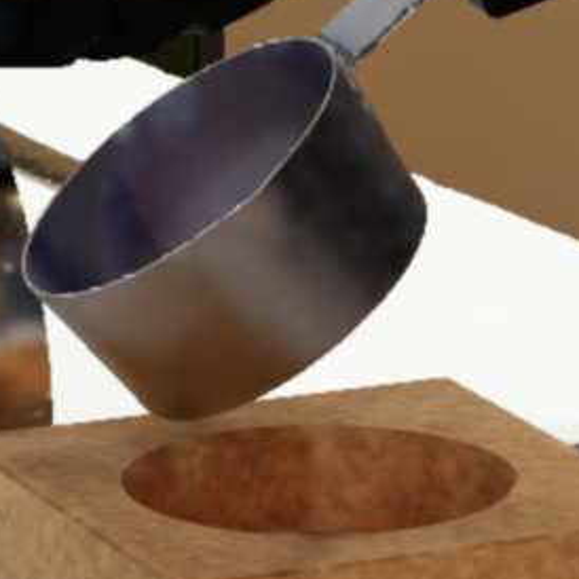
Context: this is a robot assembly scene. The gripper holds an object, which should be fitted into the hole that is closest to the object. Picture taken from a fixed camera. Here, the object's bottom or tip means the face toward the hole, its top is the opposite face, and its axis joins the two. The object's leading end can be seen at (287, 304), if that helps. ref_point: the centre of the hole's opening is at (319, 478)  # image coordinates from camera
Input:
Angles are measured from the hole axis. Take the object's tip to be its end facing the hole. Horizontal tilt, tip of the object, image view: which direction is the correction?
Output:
Left

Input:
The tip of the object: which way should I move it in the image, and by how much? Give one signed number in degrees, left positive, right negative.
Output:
35°

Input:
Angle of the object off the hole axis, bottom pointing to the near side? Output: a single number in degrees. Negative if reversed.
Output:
-12

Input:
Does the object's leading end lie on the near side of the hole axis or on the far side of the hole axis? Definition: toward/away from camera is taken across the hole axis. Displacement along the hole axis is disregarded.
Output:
Far side

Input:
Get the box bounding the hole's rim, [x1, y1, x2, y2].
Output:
[122, 424, 515, 535]

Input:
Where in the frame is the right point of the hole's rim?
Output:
(518, 477)

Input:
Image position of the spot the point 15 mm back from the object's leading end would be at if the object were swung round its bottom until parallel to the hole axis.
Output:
(286, 204)

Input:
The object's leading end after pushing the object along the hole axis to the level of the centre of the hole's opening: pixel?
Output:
(287, 446)
